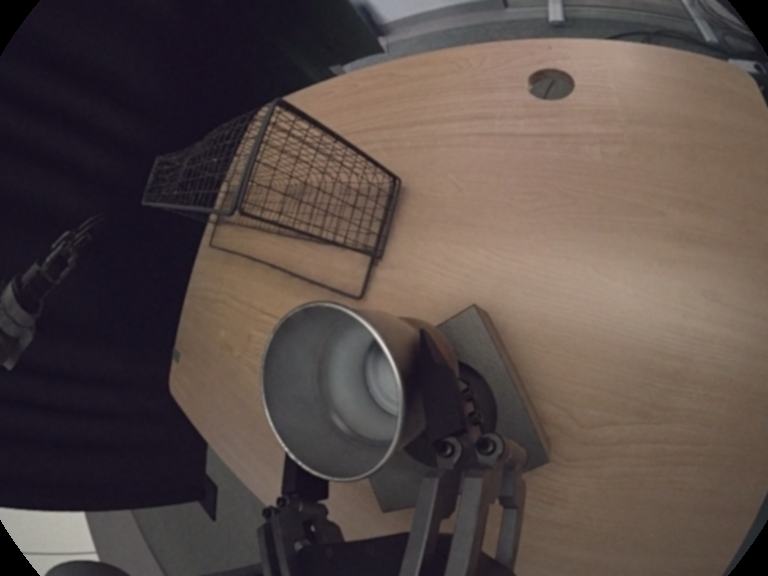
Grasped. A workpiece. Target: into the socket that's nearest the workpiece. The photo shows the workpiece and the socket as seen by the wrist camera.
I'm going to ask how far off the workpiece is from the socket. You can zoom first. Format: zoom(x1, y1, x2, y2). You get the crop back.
zoom(300, 210, 590, 500)
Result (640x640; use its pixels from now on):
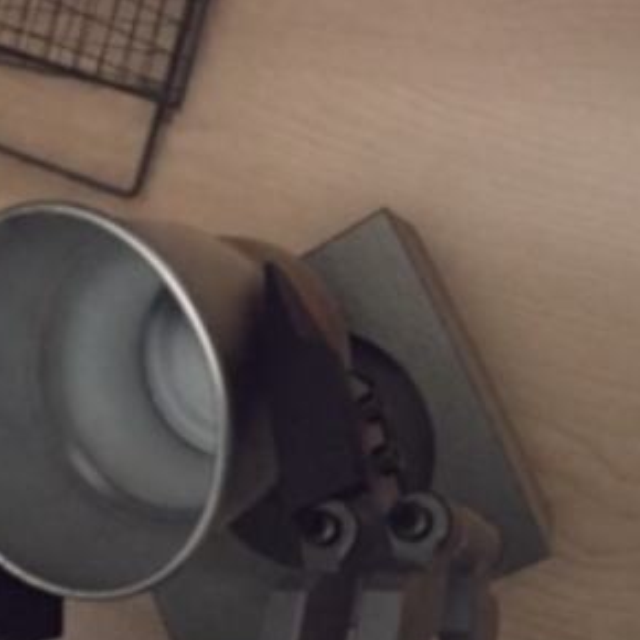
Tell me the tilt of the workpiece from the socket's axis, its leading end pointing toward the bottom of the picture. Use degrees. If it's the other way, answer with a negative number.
-7
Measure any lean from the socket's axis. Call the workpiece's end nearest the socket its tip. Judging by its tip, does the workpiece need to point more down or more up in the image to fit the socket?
down
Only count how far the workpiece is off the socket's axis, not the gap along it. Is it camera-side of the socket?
No.
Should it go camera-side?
Yes.
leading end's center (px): (236, 354)
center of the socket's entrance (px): (309, 451)
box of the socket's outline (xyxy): [199, 326, 434, 571]
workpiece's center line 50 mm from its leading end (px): (139, 383)
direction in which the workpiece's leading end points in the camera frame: [0.49, 0.10, 0.86]
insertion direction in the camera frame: [0.52, 0.22, 0.83]
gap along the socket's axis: 6.8 mm
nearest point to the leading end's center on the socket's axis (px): (300, 455)
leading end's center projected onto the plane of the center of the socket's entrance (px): (246, 354)
